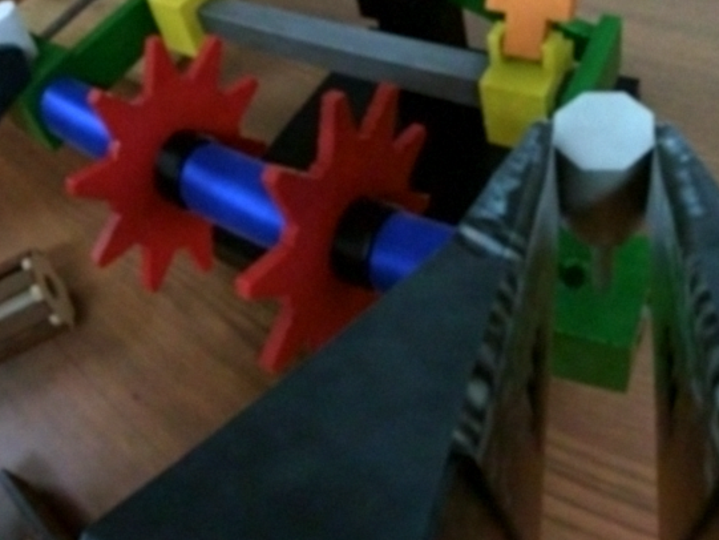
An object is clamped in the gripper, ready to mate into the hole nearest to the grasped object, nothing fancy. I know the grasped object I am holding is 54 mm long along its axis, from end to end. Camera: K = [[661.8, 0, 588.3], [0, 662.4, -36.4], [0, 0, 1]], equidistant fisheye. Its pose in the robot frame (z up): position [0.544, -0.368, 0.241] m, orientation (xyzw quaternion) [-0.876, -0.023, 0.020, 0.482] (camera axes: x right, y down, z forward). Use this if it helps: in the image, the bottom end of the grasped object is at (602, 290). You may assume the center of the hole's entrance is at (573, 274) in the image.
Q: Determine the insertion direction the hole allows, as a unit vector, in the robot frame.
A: [0.00, 0.00, -1.00]
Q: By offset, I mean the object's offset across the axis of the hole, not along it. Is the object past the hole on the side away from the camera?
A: No
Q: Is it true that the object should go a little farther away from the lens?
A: Yes
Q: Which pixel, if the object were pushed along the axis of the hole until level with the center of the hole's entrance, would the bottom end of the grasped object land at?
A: (602, 298)
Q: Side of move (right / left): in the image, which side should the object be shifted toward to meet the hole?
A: Left
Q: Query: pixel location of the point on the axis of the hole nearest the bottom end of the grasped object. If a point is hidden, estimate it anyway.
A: (573, 266)
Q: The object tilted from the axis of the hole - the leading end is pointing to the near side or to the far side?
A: far side
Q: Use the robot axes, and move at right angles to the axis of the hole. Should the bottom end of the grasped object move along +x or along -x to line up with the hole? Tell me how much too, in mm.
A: -x, 6 mm
